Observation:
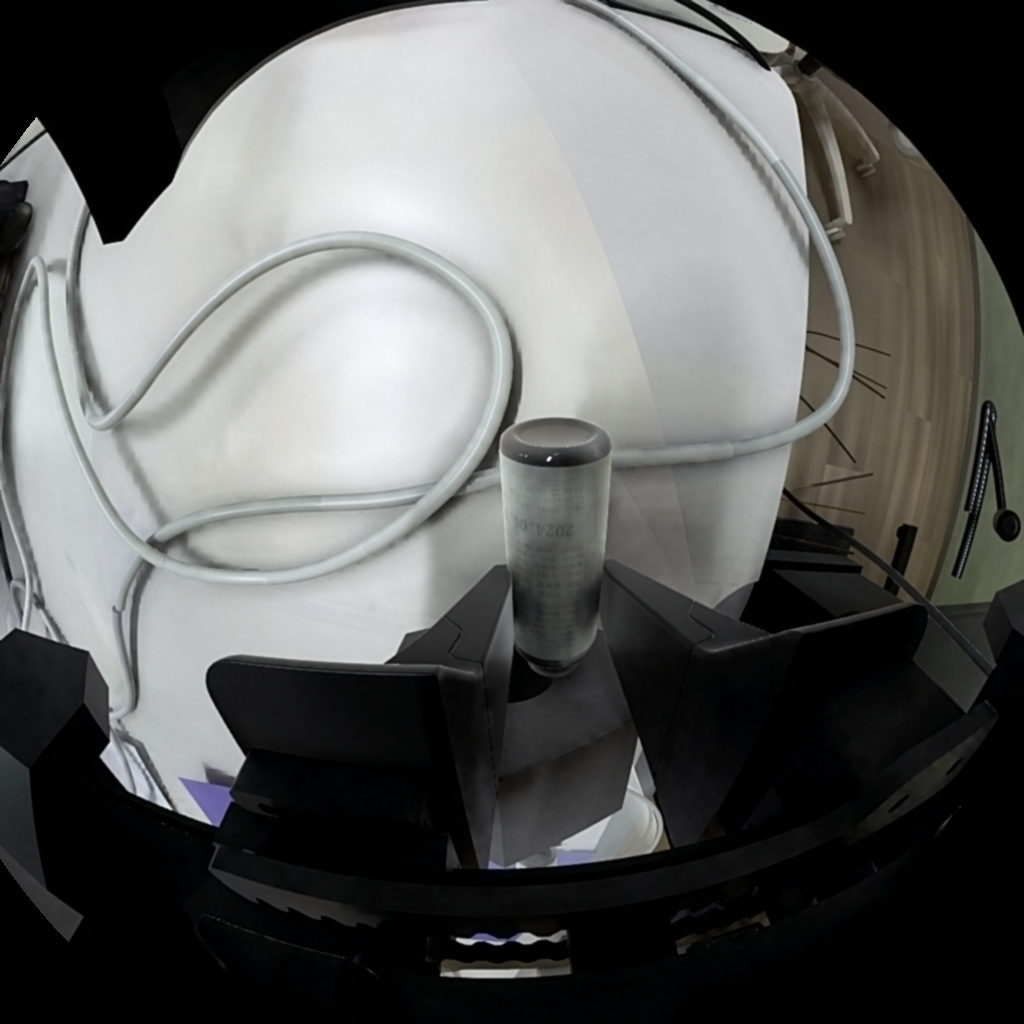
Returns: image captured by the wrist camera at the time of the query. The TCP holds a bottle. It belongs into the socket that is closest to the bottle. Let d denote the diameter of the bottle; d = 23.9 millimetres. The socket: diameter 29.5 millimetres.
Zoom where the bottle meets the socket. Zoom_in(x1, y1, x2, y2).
zoom_in(350, 350, 780, 780)
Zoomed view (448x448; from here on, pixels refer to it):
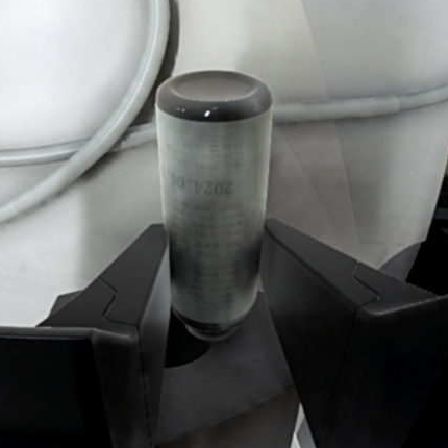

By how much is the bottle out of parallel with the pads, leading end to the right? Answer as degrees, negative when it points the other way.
1.3

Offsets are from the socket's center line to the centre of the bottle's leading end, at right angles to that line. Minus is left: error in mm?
14.2 mm

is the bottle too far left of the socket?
no

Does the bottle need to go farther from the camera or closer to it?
Closer to the camera, by 4.5 mm.

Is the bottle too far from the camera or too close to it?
Too far from the camera, by 4.5 mm.

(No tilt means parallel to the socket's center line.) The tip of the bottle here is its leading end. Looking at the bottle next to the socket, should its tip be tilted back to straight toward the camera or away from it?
Its tip should be tilted back toward the camera.

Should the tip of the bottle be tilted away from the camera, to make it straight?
No

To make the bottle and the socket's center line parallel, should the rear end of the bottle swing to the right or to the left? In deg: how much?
right, 0.9 deg

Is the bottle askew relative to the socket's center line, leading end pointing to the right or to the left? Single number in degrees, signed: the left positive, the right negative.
-0.9
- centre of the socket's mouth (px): (162, 334)
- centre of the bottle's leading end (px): (212, 319)
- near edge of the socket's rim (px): (160, 368)
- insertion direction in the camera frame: [0.03, 0.96, 0.26]
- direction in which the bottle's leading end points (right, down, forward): [0.05, 0.86, 0.51]
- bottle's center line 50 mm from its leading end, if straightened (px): (213, 149)
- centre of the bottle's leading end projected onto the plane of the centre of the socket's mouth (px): (211, 325)
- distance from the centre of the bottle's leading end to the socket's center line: 1.48 cm
